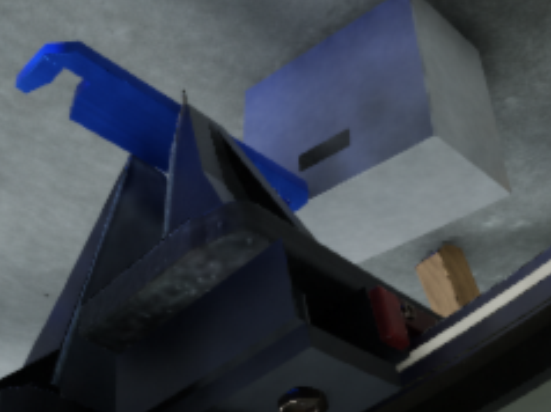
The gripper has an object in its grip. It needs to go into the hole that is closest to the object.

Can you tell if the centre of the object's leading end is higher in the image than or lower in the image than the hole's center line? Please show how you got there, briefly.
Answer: Leading end at (292, 208), hole at (323, 150)
Gap along the axis ≈ 2.6 mm
Pushed straight in, it lands at (299, 212)
Its miss has a component of 65.3 px down in the image
Scale that way ≈ 3.85 px/mm
Offset = 65.3 / 3.85 = 17.0 mm
Answer: lower

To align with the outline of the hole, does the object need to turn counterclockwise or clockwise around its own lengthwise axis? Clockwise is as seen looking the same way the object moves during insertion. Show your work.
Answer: Across its leading end, its midline runs from (274, 221) to (311, 194)
Matched to the hole, that would run from (274, 217) to (311, 198)
So it's rolled about 12° counterclockwise
Answer: clockwise

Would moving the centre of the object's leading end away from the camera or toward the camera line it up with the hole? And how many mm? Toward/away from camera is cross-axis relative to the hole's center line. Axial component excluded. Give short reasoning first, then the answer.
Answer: Leading end at (292, 208), hole at (323, 150)
Gap along the axis ≈ 2.6 mm
Pushed straight in, it lands at (299, 212)
Its miss has a component of 10.7 px toward the camera
Scale that way ≈ 2.43 px/mm
Offset = 10.7 / 2.43 = 4.4 mm
Answer: away, 4.4 mm

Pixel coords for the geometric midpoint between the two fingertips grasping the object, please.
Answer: (177, 144)

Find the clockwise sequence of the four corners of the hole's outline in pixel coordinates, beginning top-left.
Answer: (298, 155), (349, 127), (350, 145), (299, 172)

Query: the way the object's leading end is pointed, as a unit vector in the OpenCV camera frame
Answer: [0.69, 0.48, 0.54]

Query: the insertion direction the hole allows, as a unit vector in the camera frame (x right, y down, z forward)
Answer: [0.70, 0.48, 0.54]

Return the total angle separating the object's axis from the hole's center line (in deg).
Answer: 1°
